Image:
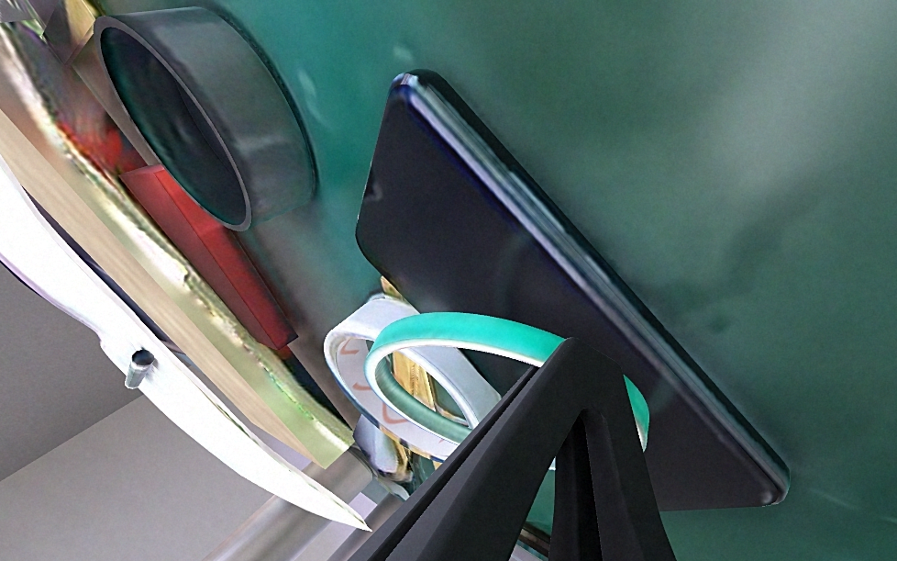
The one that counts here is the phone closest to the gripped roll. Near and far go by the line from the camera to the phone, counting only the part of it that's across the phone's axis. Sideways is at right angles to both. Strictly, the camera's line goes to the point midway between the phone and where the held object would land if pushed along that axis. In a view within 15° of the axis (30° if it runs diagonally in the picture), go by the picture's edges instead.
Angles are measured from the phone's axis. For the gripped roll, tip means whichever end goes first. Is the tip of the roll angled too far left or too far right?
Too far left

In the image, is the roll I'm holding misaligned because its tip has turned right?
No

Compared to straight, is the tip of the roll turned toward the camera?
Yes

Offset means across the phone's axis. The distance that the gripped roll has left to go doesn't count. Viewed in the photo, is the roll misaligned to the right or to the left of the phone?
Right

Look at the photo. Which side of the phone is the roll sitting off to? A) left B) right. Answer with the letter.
B

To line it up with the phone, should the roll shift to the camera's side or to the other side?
the camera's side
